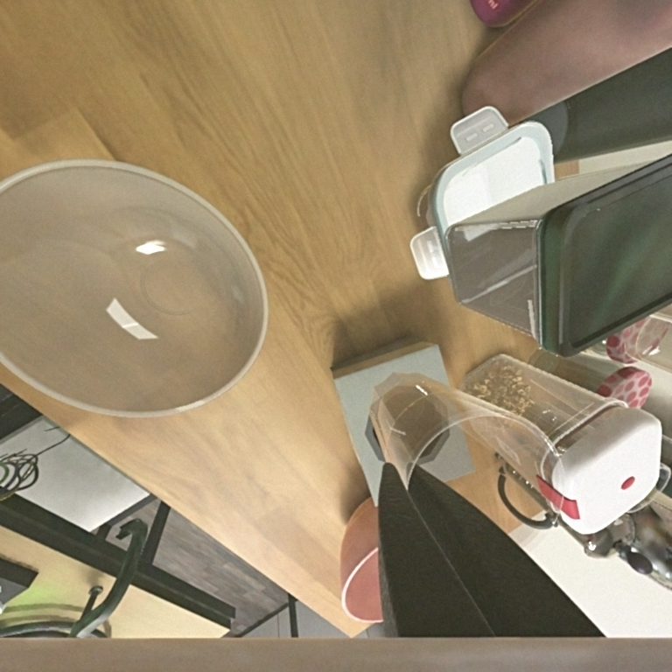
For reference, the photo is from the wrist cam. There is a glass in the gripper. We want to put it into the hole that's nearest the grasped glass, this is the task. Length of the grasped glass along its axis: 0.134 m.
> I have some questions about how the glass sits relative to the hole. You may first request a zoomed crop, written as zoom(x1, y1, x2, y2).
zoom(310, 280, 530, 500)
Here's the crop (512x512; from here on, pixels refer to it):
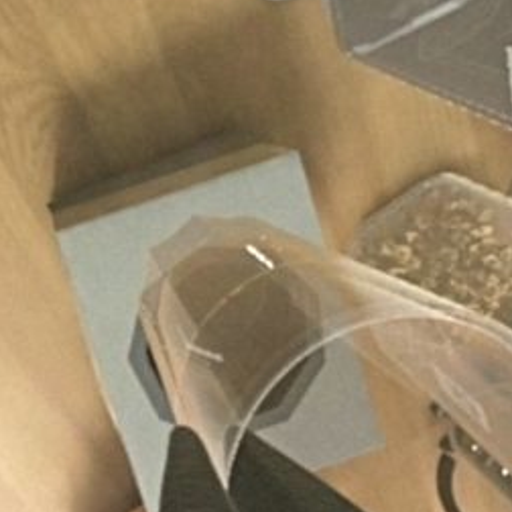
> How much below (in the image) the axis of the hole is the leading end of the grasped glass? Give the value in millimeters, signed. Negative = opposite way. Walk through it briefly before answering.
Leading end at (214, 289), hole at (228, 343)
Gap along the axis ≈ 7.9 mm
Pushed straight in, it lands at (209, 283)
Its miss has a component of 60.3 px toward the top of the picture
Scale that way ≈ 2.19 px/mm
Offset = 60.3 / 2.19 = 27.5 mm
Answer: -27.5
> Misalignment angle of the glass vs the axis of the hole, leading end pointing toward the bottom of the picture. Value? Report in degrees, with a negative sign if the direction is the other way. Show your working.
Leading end at (214, 289)
50 mm back along its center line: (258, 336)
If it were straight, that would be at (258, 334)
The difference has a component of 2.0 px toward the bottom of the picture
At about 2.79 px/mm, that's 2.0 / 2.79 = 0.7 mm
Its rear end leans asin(0.7 / 50) = 1° that way, so its leading end points toward the top of the picture
Answer: -1
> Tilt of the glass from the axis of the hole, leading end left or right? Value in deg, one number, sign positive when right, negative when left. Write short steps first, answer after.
Leading end at (214, 289)
50 mm back along its center line: (258, 336)
If it were straight, that would be at (258, 334)
The difference has a component of 0.2 px right
At about 2.78 px/mm, that's 0.2 / 2.78 = 0.1 mm
Its rear end leans asin(0.1 / 50) = 0° that way
Answer: 0
